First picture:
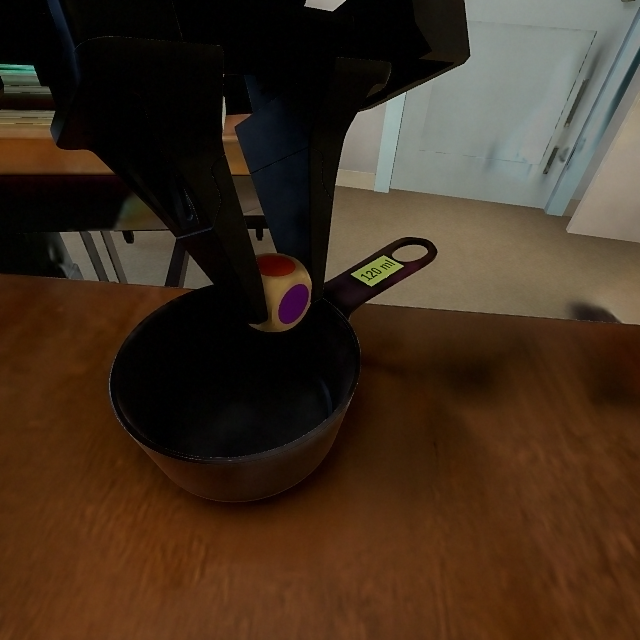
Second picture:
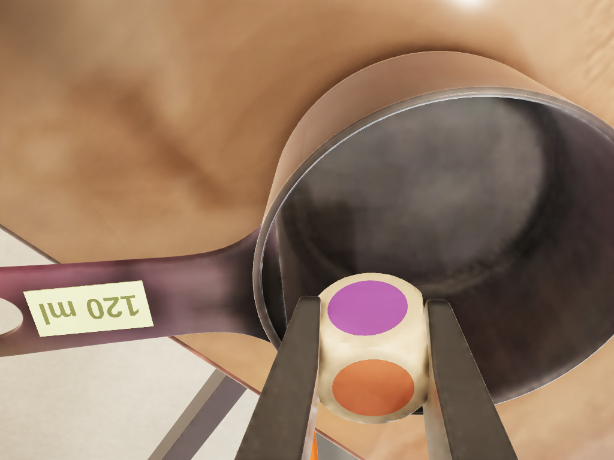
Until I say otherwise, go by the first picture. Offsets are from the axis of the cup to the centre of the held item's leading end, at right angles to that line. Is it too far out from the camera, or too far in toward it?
Too far out from the camera, 14.8 mm.
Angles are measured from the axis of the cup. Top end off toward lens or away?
away
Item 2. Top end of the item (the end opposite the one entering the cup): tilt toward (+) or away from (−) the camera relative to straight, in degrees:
-6°
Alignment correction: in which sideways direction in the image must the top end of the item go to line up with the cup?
Left
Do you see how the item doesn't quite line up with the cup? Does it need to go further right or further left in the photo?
It needs to go further left.
